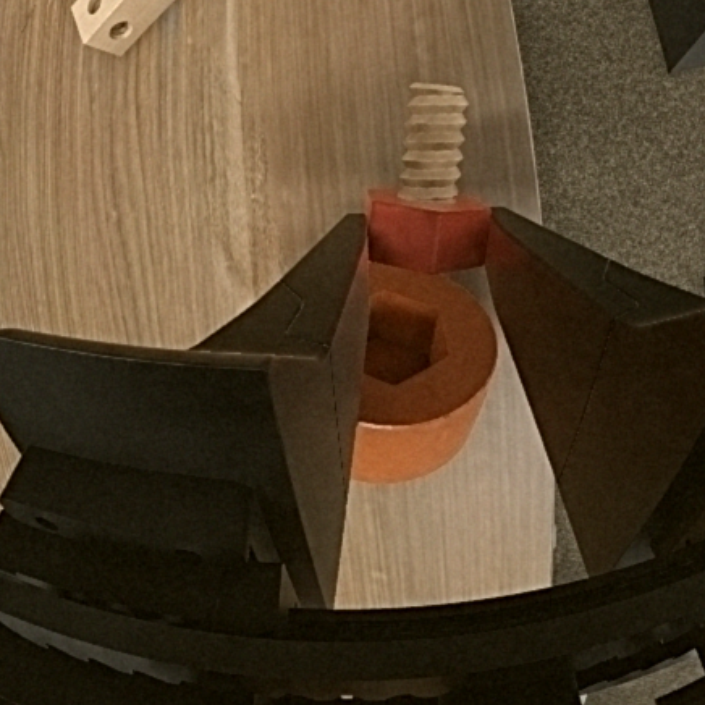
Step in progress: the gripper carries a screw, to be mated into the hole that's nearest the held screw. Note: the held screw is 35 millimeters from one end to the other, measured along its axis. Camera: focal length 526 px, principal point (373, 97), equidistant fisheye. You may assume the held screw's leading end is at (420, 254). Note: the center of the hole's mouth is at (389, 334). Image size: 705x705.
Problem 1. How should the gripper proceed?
Tilt the screw's back end 25 deg to the near side, pivoting on its leading end. Shift the screw 4.8 mm left and 5.7 mm to the far side. Then guide it straight in.
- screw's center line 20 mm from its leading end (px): (431, 160)
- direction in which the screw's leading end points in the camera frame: [-0.10, 0.99, -0.01]
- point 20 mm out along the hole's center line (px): (395, 280)
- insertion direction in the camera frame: [-0.05, 0.91, 0.41]
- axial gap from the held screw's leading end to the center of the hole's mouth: 33.7 mm
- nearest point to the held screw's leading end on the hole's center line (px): (400, 235)
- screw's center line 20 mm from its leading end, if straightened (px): (431, 175)
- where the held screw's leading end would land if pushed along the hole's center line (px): (405, 353)
